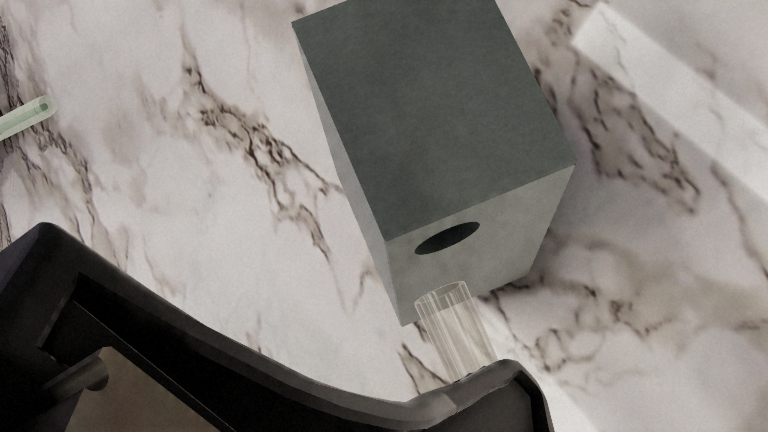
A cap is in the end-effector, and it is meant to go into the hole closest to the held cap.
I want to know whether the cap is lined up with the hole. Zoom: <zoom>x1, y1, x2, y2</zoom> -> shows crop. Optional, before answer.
<zoom>280, 162, 550, 432</zoom>
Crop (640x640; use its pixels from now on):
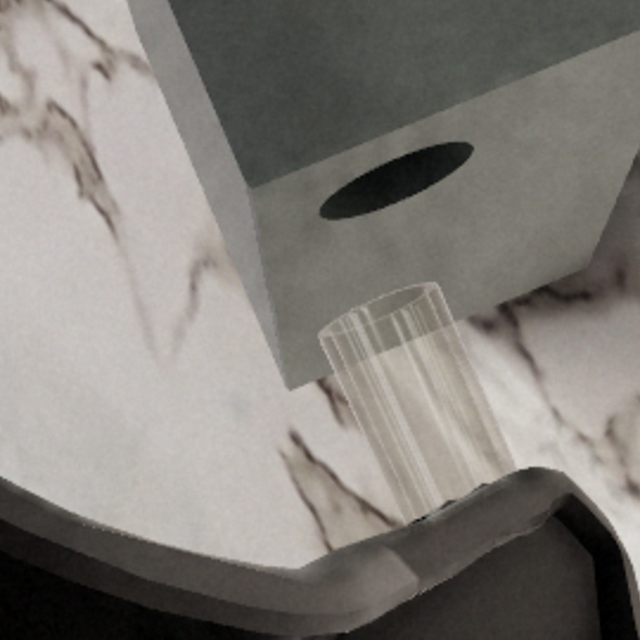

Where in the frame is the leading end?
(377, 309)

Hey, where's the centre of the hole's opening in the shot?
(396, 181)

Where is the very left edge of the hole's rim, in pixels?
(319, 215)

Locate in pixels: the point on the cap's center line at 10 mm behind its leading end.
(428, 424)

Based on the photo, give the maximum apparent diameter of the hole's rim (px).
169 px

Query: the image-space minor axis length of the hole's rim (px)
41 px

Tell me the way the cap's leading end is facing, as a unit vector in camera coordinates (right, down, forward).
[-0.39, -0.88, 0.27]

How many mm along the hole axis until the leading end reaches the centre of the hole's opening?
9.1 mm

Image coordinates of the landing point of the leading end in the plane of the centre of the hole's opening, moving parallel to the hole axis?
(333, 209)

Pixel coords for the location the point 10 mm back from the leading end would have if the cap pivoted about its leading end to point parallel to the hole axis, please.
(428, 423)

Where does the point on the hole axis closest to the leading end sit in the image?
(441, 281)
